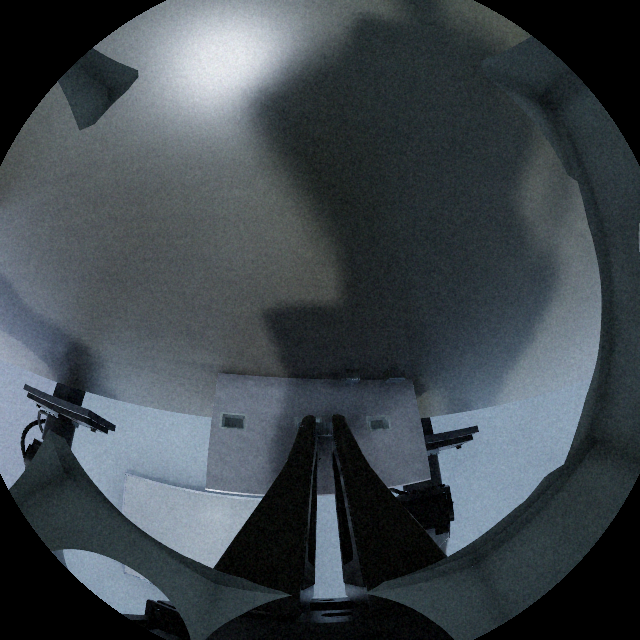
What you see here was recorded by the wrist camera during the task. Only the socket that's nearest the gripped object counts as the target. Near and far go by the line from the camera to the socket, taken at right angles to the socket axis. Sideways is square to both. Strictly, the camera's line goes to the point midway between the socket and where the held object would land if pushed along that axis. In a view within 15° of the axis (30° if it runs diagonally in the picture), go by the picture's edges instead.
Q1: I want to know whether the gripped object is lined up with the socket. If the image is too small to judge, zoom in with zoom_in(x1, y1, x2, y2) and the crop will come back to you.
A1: zoom_in(270, 380, 370, 480)
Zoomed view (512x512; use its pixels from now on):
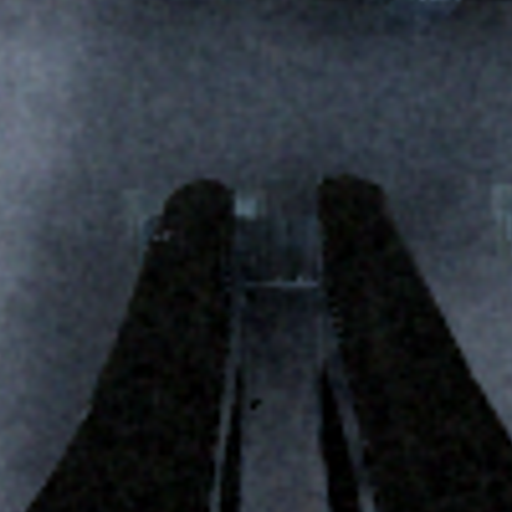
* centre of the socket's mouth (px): (197, 231)
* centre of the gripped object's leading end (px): (274, 254)
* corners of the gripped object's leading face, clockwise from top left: (215, 220), (332, 221), (332, 287), (214, 286)
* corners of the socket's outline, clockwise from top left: (139, 196), (253, 198), (256, 265), (140, 265)
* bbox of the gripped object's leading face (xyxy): [214, 220, 332, 287]
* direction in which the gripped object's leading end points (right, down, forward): [0.00, 0.44, 0.90]
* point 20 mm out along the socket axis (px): (227, 176)
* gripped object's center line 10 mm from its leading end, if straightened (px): (296, 227)
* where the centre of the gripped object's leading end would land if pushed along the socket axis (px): (246, 287)

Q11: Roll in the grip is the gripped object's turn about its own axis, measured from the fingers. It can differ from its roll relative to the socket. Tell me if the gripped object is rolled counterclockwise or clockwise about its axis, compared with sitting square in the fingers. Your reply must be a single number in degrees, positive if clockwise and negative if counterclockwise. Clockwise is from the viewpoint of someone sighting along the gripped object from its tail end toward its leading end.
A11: 2

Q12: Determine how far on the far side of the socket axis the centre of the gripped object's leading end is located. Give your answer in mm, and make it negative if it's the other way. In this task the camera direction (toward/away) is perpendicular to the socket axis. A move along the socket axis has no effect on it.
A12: -2

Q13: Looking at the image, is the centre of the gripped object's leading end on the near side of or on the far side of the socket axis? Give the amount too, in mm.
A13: 2 mm to the near side

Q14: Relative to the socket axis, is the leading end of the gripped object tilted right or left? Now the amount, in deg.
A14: 1° right

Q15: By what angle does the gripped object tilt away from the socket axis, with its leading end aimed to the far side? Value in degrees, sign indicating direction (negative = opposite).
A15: 16

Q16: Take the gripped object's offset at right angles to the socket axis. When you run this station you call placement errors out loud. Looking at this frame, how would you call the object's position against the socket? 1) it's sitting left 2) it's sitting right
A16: 2

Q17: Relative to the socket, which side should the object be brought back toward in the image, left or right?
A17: Left
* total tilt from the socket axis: 16°
